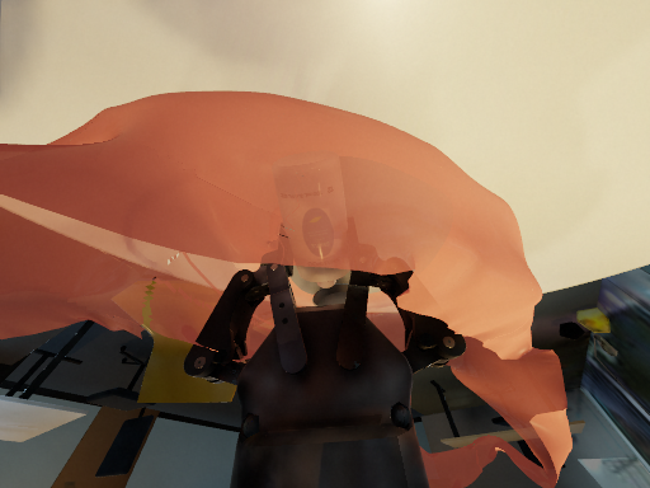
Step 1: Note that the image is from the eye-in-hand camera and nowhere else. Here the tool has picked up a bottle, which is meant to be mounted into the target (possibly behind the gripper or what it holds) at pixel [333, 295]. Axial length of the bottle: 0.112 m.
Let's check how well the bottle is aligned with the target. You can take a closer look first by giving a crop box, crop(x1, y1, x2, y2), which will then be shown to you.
crop(260, 230, 390, 360)
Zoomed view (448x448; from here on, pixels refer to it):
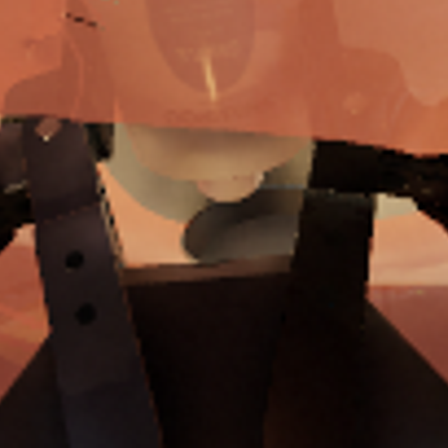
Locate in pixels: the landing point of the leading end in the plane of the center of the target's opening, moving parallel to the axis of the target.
[253, 231]
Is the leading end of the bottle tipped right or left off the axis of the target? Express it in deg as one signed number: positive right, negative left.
-9
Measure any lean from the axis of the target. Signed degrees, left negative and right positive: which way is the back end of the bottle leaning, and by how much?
+9°
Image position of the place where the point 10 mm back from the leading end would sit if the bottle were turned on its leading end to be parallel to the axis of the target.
[218, 150]
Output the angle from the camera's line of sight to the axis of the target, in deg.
38
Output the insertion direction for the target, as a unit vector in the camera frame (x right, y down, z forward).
[0.27, 0.73, 0.62]
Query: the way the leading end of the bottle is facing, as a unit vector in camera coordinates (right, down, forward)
[0.13, 0.77, 0.63]
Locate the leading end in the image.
[229, 174]
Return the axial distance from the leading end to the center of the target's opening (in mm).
26.2
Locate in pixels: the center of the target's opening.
[253, 225]
